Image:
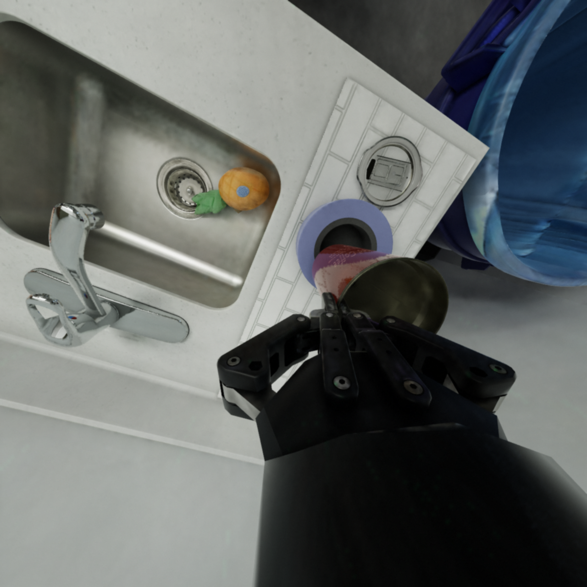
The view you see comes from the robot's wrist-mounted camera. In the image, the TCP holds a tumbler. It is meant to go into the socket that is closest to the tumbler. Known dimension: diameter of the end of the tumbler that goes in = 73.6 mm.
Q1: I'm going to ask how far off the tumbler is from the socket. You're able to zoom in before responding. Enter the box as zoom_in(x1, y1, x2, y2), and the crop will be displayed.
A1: zoom_in(270, 180, 420, 330)
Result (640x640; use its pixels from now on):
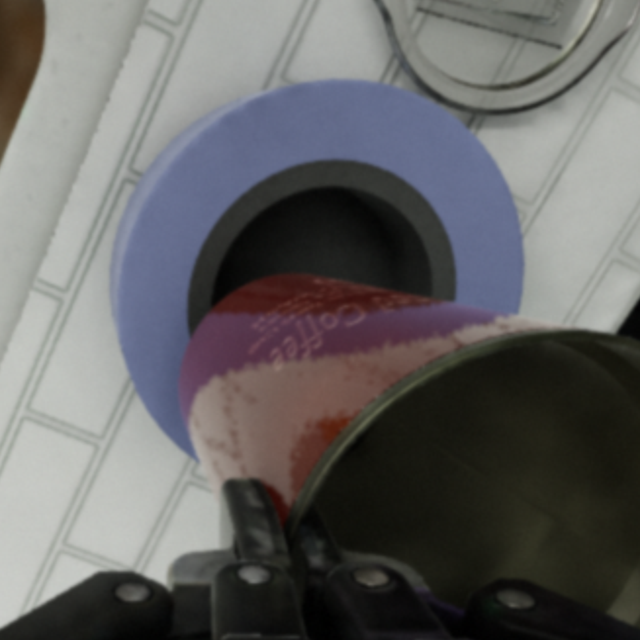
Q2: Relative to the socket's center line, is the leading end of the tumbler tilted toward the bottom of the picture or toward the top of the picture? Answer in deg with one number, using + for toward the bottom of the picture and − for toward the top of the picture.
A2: 0.9
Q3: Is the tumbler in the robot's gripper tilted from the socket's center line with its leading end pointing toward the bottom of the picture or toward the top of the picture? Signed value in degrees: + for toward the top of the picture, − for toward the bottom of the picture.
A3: -0.9
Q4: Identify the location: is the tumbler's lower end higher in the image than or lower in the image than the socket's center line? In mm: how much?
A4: Lower, 22.0 mm
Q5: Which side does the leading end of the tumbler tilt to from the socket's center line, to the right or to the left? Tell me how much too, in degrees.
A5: Left, 2.9°
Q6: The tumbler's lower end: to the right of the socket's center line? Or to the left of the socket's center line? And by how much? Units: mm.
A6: Left, 15.5 mm
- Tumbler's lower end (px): (283, 381)
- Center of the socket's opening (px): (321, 303)
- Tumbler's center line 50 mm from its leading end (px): (337, 427)
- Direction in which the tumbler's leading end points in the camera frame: [-0.10, -0.35, 0.93]
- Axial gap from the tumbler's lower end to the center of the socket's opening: 16.7 mm
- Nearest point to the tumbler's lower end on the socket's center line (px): (336, 313)
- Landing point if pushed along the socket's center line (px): (271, 368)
